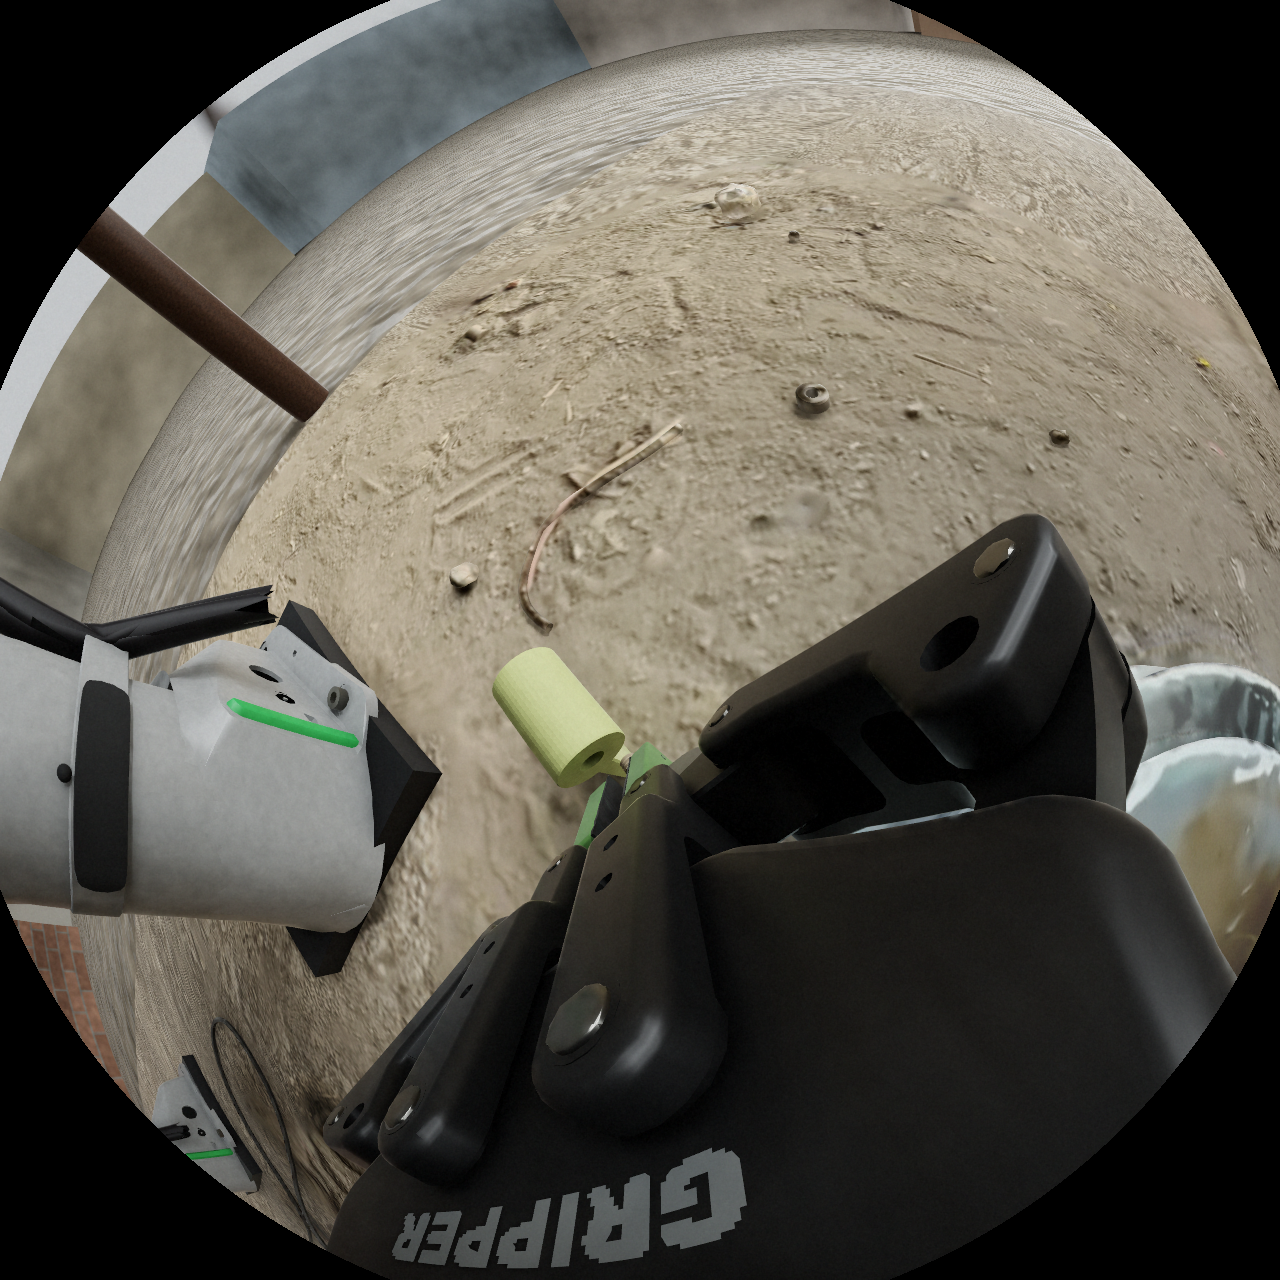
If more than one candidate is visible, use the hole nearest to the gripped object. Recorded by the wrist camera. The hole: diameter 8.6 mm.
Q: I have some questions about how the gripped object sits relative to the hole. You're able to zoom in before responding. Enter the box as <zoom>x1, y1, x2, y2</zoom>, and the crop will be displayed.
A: <zoom>570, 690, 680, 800</zoom>
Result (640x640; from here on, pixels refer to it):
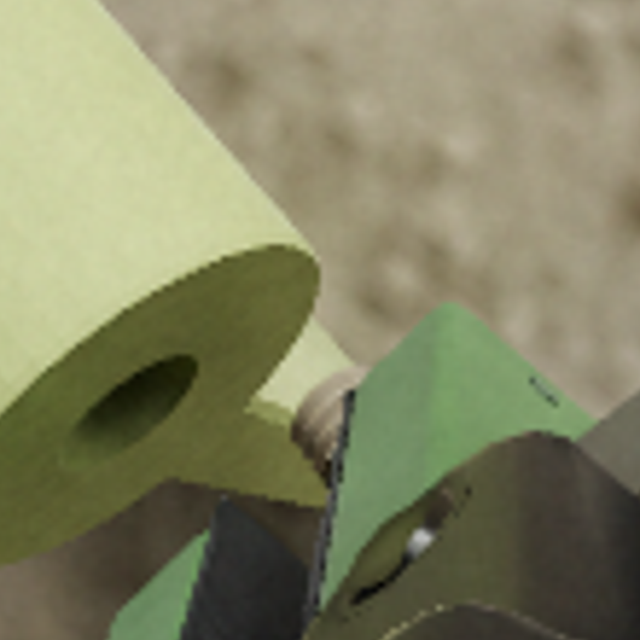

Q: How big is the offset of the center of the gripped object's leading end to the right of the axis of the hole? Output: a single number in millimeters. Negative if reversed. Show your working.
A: Leading end at (335, 398), hole at (129, 413)
Gap along the axis ≈ 5.4 mm
Pushed straight in, it lands at (269, 321)
Its miss has a component of 166.4 px right
Scale that way ≈ 19.92 px/mm
Offset = 166.4 / 19.92 = 8.4 mm
So: 8.4

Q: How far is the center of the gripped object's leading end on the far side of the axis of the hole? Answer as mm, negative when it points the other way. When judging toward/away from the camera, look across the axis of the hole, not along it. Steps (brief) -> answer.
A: Leading end at (335, 398), hole at (129, 413)
Gap along the axis ≈ 5.4 mm
Pushed straight in, it lands at (269, 321)
Its miss has a component of 18.1 px to the far side
Scale that way ≈ 6.52 px/mm
Offset = 18.1 / 6.52 = 2.8 mm
So: 2.8

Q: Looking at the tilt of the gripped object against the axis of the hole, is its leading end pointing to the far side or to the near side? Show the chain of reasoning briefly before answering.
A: If it were straight, the gripped object would be seen about 73° from end-on
It's seen about 62° from end-on
Its rear end leans 73 - 62 = 11° to the near side, so its leading end points to the far side
So: Far side

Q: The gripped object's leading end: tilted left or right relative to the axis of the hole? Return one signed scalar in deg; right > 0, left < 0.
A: 4
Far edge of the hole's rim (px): (148, 433)
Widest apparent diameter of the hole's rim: 172 px
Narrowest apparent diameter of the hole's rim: 57 px
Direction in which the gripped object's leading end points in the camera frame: [-0.54, -0.58, 0.61]
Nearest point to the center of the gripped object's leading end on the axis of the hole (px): (194, 493)
